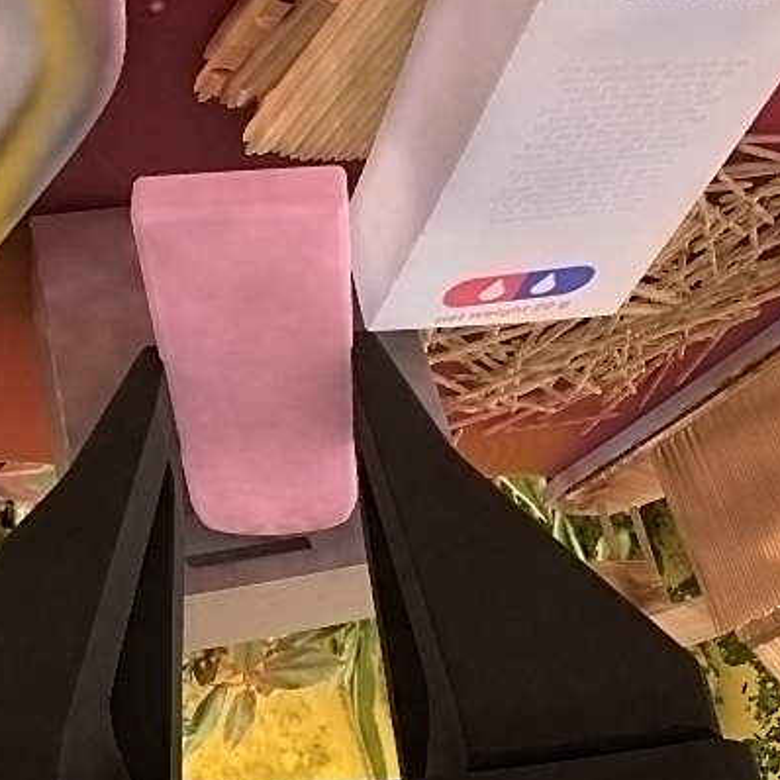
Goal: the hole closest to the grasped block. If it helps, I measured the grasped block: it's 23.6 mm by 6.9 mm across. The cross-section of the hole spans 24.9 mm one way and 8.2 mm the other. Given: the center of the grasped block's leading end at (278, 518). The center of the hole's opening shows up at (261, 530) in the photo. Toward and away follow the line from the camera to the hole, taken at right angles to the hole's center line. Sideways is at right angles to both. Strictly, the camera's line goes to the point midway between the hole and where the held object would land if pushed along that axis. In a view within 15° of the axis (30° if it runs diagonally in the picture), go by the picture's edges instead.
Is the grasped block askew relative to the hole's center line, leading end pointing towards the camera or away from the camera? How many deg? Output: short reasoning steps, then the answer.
Leading end at (278, 518)
50 mm back along its center line: (249, 291)
If it were straight, that would be at (347, 374)
The difference has a component of 45.1 px away from the camera
At about 7.58 px/mm, that's 45.1 / 7.58 = 5.9 mm
Its tail end leans asin(5.9 / 50) = 7° that way, so its leading end points towards the camera
=> 7 deg towards
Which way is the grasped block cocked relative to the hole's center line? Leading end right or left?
right
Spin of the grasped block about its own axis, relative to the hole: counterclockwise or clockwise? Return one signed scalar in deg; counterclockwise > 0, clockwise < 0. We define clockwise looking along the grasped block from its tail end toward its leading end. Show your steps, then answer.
Across its leading end, its midline runs from (224, 521) to (331, 516)
Matched to the hole, that would run from (225, 531) to (330, 506)
So it's rolled about 13° clockwise
=> -13
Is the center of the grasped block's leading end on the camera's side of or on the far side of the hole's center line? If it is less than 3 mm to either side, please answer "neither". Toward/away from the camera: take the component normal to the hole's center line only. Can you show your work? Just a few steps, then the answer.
Leading end at (278, 518), hole at (261, 530)
Gap along the axis ≈ 4.2 mm
Pushed straight in, it lands at (273, 527)
Its miss has a component of 7.9 px away from the camera
Scale that way ≈ 6.14 px/mm
Offset = 7.9 / 6.14 = 1.3 mm
=> neither
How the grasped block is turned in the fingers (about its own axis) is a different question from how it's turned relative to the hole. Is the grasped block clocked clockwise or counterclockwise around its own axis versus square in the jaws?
clockwise
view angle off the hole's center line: 20 deg
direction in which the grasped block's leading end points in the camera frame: [0.05, 0.73, 0.68]
